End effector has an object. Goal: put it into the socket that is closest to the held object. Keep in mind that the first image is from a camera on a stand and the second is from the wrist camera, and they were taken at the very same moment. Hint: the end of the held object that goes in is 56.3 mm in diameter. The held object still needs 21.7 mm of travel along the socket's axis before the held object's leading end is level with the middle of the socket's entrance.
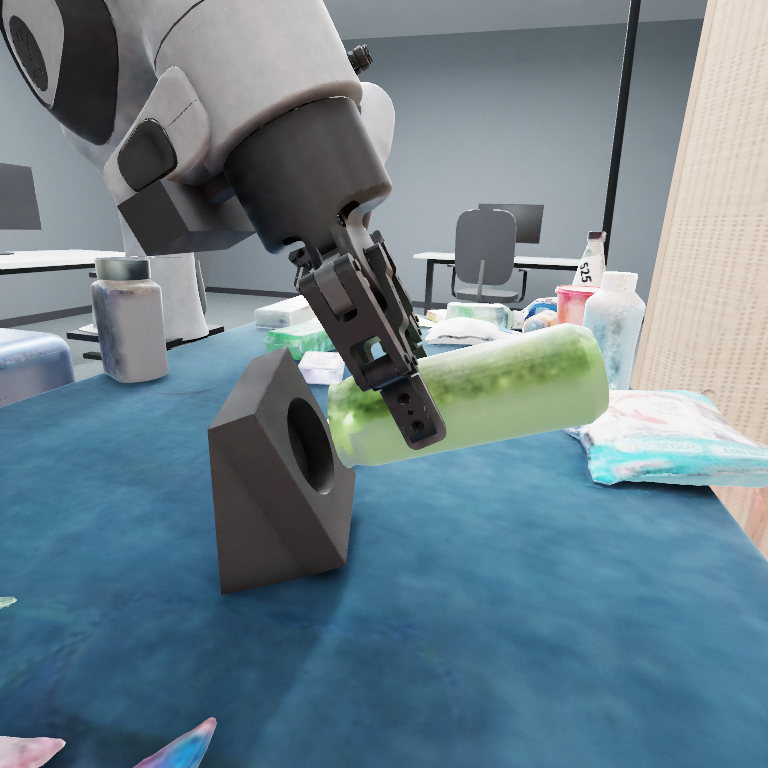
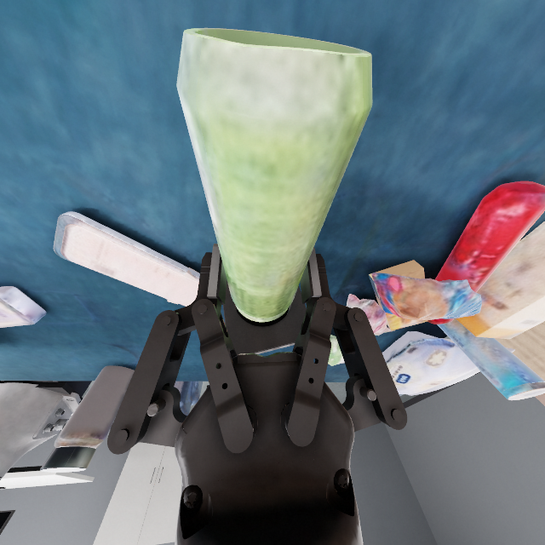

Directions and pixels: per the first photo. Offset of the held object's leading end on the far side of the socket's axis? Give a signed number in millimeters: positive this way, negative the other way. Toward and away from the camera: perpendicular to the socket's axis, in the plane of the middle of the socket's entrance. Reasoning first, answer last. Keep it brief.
The first photo: leading end at [341, 424], socket at [312, 445]
The second photo: leading end at [262, 295], socket at [263, 297]
Let g be the gap along the axis, d the offset away from the first photo's camera, and s the offset downward in the first photo
s ≈ -6.1 mm
In the first photo it looks 19.9 mm out along the axis: 0.93 g + 0.36 d = 19.9
In the second photo it looks -0.6 mm across the axis (right is positive): -0.98 d + 0.22 s = -0.6
Solving: g = 21.7 mm, d = -0.8 mm
Answer: -0.8
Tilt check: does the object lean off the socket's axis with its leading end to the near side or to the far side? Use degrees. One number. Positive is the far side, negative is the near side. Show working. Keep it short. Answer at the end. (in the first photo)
If it were straight, the object would be seen about 73° from end-on
It's seen about 74° from end-on
Its tail end leans 74 - 73 = 1° to the far side, so its leading end points to the near side
Answer: -1
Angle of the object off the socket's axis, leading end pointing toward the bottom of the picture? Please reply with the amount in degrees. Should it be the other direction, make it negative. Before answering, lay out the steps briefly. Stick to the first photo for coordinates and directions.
Leading end at [341, 424]
50 mm back along its center line: [421, 407]
If it were straight, that would be at [419, 398]
The difference has a component of 9.5 px toward the bottom of the picture
At about 1.71 px/mm, that's 9.5 / 1.71 = 5.6 mm
Its tail end leans asin(5.6 / 50) = 6° that way, so its leading end points toward the top of the picture
Answer: -6
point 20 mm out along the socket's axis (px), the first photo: [342, 435]
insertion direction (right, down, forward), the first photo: [-0.93, 0.32, 0.19]
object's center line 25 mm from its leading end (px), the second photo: [263, 281]
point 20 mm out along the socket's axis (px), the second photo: [263, 289]
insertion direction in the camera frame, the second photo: [-0.07, 0.47, 0.88]
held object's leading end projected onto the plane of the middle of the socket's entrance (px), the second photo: [262, 302]
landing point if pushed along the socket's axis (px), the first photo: [308, 435]
